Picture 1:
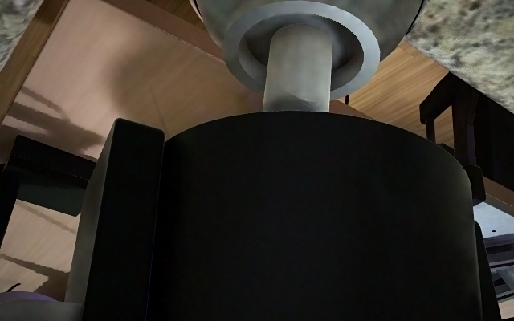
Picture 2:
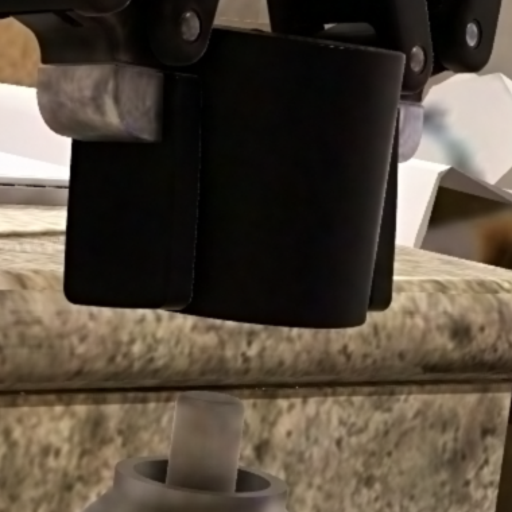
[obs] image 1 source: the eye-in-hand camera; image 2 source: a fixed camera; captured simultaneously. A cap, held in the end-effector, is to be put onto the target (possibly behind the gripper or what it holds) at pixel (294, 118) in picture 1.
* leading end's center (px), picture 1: (304, 196)
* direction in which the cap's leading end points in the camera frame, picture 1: [0.09, -0.87, 0.48]
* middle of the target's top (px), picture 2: (211, 396)
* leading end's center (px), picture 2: (217, 300)
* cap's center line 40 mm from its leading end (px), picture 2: (250, 68)
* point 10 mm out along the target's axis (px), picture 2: (218, 339)
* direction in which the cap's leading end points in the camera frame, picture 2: [-0.14, 0.98, 0.13]
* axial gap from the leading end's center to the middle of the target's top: 16.2 mm
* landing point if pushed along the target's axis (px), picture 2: (205, 392)
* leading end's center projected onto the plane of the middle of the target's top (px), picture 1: (310, 114)
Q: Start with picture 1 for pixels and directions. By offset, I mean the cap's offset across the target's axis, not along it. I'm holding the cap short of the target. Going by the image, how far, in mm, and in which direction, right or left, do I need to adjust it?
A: 2.6 mm, left
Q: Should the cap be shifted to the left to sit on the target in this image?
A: Yes
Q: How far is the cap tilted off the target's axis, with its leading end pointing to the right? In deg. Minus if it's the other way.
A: -1
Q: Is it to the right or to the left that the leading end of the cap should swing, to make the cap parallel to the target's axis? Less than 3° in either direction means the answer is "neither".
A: neither
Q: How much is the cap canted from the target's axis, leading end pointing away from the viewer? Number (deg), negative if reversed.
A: -1
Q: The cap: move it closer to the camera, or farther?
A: Farther
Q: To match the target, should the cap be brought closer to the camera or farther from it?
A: Farther
